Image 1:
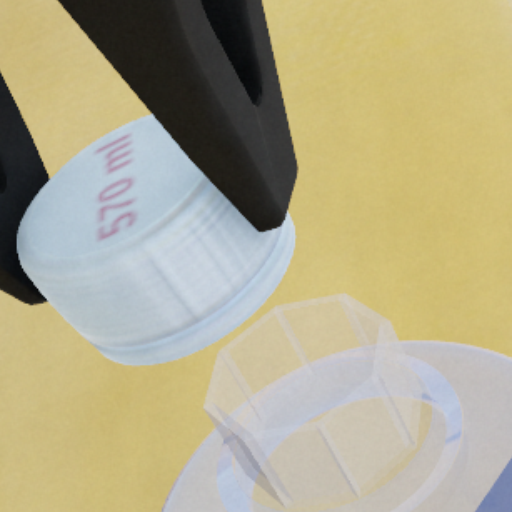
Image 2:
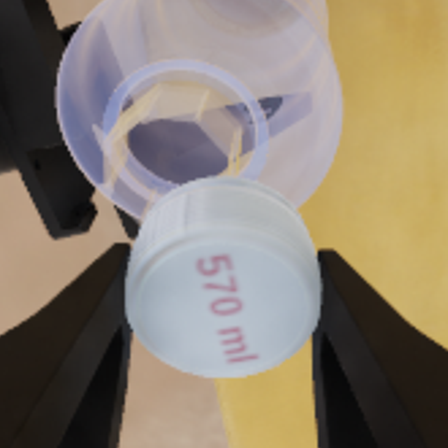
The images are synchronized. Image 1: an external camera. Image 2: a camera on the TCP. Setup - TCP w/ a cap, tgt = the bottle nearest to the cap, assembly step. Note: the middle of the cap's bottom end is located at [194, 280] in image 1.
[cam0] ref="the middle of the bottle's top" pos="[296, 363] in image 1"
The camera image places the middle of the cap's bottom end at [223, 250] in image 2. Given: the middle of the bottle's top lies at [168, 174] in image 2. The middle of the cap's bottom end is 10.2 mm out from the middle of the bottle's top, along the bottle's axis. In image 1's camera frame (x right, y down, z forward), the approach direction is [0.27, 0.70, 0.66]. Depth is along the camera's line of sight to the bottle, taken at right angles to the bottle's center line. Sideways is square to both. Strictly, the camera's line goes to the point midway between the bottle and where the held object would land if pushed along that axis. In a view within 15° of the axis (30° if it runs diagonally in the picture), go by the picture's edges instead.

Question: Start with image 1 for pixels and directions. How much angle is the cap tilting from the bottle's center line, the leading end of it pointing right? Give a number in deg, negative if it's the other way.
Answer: 5
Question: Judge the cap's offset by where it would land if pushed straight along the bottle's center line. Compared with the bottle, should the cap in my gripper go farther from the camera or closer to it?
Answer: It should go closer to the camera.
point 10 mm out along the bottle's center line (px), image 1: [268, 312]
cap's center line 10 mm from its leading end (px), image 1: [155, 229]
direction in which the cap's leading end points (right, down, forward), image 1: [0.37, 0.68, 0.64]
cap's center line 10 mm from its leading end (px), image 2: [223, 282]
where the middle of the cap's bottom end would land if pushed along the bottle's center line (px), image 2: [229, 222]
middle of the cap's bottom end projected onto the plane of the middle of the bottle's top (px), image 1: [223, 331]
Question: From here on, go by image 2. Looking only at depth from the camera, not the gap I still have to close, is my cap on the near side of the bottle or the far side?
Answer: It's on the far side.
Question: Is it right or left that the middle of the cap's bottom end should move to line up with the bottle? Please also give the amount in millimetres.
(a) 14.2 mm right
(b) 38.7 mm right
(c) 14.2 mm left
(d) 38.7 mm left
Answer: c
